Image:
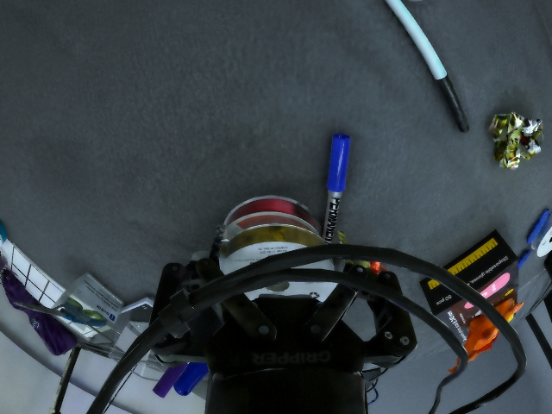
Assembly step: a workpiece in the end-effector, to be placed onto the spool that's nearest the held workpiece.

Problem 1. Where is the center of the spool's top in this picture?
[270, 256]
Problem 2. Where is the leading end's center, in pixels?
[276, 266]
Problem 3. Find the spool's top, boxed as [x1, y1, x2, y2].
[217, 213, 324, 288]
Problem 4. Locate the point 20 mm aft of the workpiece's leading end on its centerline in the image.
[275, 284]
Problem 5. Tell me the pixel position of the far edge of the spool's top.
[269, 288]
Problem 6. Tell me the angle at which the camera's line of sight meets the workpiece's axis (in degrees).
50°
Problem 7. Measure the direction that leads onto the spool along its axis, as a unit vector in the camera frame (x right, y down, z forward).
[0.03, -0.57, 0.82]
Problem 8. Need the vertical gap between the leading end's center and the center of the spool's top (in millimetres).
13.2 mm
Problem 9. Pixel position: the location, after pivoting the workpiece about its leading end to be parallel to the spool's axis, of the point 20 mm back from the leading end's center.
[275, 284]
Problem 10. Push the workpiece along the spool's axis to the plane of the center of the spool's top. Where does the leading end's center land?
[276, 255]
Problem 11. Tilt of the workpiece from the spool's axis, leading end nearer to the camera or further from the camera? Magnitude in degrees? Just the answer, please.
nearer, 2°
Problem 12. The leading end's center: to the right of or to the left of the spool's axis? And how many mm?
right, 5.5 mm
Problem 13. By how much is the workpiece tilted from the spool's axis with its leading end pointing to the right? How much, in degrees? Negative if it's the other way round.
-1
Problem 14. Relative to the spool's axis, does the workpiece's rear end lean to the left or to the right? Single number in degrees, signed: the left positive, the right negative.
-1
